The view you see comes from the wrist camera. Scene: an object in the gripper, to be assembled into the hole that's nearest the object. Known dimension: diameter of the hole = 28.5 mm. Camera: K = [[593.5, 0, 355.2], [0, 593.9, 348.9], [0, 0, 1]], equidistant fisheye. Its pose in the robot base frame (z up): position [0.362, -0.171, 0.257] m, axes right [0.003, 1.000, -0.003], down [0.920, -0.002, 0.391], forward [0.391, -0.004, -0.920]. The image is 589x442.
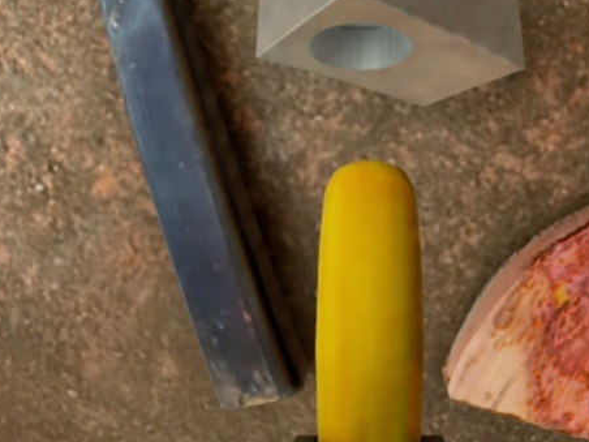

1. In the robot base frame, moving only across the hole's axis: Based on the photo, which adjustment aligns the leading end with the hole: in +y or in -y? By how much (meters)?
-y, 0.0026 m

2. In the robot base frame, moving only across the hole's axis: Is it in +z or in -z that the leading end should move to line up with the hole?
+z

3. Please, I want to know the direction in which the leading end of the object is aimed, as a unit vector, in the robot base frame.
[-0.86, 0.01, -0.52]

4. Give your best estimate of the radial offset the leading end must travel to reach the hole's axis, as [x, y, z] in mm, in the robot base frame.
[-4.1, -2.6, 10.2]

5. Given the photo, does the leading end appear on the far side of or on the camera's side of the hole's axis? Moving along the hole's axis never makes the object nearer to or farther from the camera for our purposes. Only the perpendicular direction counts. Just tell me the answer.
Far side

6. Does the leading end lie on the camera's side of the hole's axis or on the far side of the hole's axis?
Far side

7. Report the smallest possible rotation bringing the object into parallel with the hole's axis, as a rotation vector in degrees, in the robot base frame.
[0, 9, 1]

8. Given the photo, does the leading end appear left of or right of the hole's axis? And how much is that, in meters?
Right, 0.0024 m

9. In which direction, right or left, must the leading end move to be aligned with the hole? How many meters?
Left, 0.0024 m

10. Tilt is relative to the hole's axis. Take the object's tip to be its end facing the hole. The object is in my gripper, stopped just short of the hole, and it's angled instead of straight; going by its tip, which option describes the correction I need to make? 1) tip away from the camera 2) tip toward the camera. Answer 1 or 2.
2

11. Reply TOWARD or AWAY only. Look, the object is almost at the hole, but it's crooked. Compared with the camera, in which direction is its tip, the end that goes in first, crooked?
AWAY
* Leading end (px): [370, 169]
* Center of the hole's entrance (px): [360, 48]
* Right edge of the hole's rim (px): [412, 48]
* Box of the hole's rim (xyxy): [308, 22, 412, 69]
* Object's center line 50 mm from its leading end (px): [369, 347]
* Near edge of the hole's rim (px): [360, 22]
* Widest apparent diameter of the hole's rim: 104 px
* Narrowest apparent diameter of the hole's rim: 47 px
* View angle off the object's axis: 65°
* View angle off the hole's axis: 62°
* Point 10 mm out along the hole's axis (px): [360, 80]
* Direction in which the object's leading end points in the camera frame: [0.01, -0.99, 0.14]
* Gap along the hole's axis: 0.0326 m
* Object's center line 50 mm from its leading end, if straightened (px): [371, 349]
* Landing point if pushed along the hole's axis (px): [369, 65]
